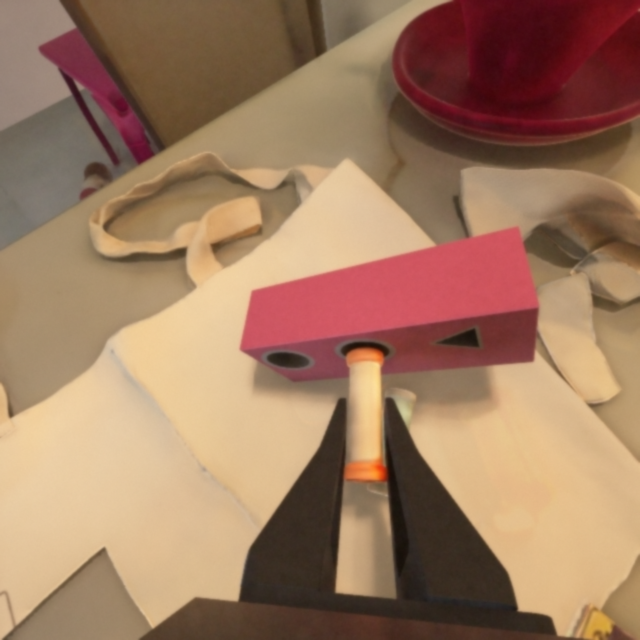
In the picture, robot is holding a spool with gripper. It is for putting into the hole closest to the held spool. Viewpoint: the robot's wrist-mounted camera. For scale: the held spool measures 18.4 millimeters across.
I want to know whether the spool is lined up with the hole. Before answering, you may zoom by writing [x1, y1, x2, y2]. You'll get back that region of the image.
[290, 290, 470, 470]
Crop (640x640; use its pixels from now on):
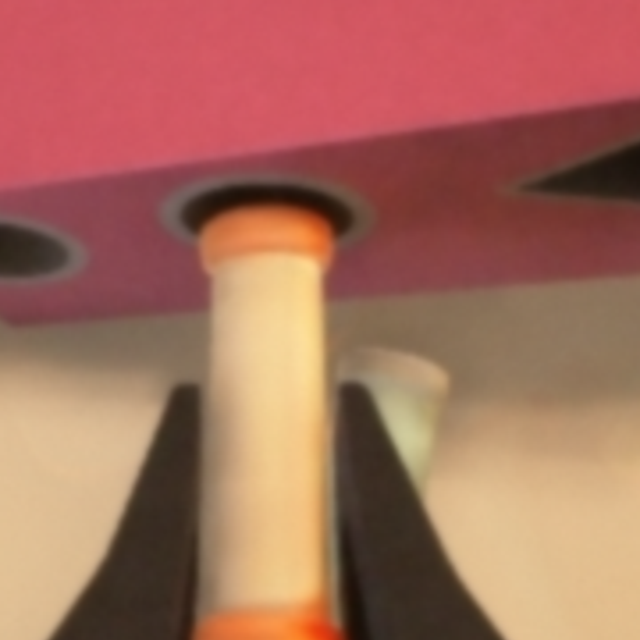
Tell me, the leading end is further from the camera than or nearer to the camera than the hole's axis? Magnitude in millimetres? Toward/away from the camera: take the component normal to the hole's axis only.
further, 2.1 mm
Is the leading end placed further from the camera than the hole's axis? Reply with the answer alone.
yes
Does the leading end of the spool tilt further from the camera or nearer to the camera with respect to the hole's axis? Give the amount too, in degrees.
further, 2°
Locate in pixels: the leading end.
(265, 228)
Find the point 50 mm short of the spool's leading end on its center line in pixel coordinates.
(269, 607)
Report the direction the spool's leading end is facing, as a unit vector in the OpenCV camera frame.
[0.06, -0.86, 0.50]
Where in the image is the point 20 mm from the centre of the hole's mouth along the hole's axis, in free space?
(263, 358)
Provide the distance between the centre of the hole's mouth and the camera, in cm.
16.9 cm
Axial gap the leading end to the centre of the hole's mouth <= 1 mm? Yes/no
yes
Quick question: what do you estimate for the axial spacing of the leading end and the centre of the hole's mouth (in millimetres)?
0.6 mm
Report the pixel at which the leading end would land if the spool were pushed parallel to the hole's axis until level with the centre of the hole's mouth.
(265, 224)
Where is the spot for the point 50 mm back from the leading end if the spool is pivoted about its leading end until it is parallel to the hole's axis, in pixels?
(258, 608)
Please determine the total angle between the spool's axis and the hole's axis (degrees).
3°
